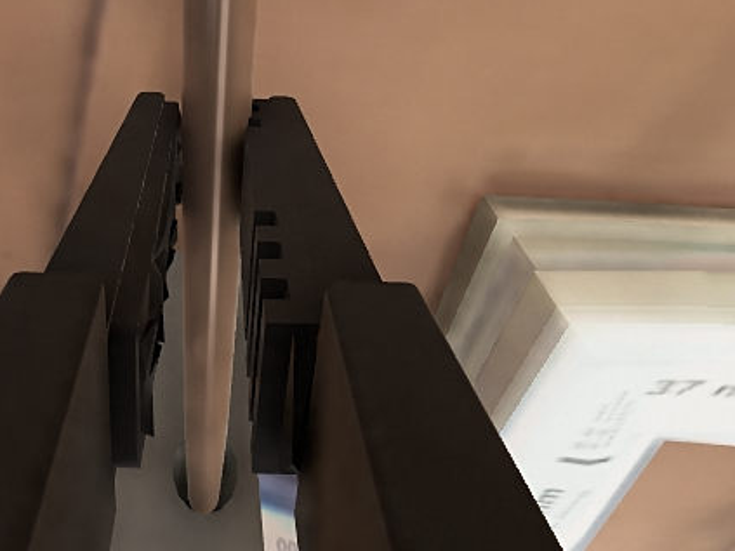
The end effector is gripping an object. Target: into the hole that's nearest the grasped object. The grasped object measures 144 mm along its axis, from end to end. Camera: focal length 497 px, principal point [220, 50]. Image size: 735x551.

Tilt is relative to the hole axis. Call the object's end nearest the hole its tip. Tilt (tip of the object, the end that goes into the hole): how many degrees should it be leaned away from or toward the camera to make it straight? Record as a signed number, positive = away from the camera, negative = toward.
8°
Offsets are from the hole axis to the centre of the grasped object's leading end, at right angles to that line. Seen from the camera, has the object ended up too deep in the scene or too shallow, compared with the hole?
Too shallow
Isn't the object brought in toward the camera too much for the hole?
Yes
